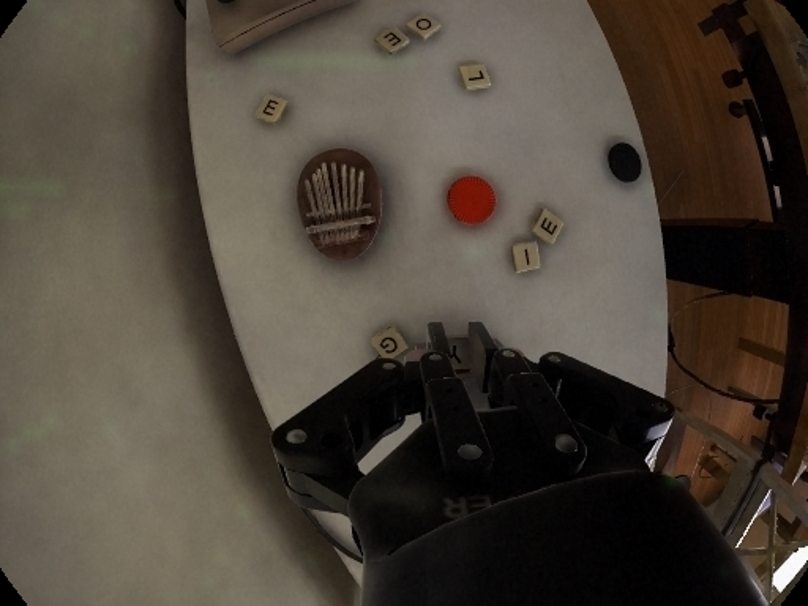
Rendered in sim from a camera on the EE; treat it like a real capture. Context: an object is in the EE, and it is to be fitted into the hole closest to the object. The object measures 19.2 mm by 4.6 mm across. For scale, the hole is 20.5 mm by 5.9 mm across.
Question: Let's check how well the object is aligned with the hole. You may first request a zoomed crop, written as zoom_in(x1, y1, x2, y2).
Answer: zoom_in(350, 290, 510, 450)
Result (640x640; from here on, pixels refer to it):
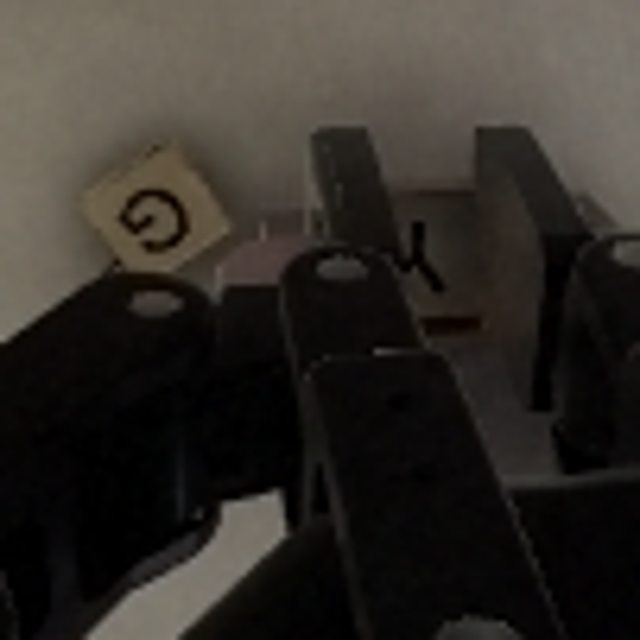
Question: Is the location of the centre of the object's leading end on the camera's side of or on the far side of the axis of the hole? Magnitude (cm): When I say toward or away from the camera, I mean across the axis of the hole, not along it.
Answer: Unclear from this view: somewhere between 0.30 cm to the camera's side and 0.70 cm to the far side. I'd look again from closer, or from another side.
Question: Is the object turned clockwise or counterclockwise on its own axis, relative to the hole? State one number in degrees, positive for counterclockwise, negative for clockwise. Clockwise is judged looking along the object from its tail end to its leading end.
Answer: 6
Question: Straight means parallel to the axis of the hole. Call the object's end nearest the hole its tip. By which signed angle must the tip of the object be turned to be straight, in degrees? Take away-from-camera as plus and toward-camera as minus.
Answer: -7°
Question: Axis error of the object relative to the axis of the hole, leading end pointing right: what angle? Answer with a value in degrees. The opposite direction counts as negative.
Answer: -3
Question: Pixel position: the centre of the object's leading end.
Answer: [406, 313]
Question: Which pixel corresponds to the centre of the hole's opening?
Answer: [411, 327]
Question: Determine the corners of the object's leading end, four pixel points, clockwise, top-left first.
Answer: [334, 311], [468, 300], [478, 316], [341, 327]
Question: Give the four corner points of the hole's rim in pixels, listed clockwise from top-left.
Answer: [333, 324], [480, 314], [489, 330], [338, 341]
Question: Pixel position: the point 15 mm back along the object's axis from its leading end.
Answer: [412, 213]
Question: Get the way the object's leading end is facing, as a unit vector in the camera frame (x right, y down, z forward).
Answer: [0.00, 0.95, 0.30]
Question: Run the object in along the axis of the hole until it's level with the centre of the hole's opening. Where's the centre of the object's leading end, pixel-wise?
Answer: [406, 324]
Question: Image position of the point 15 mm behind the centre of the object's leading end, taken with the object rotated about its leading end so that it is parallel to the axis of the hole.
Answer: [406, 209]
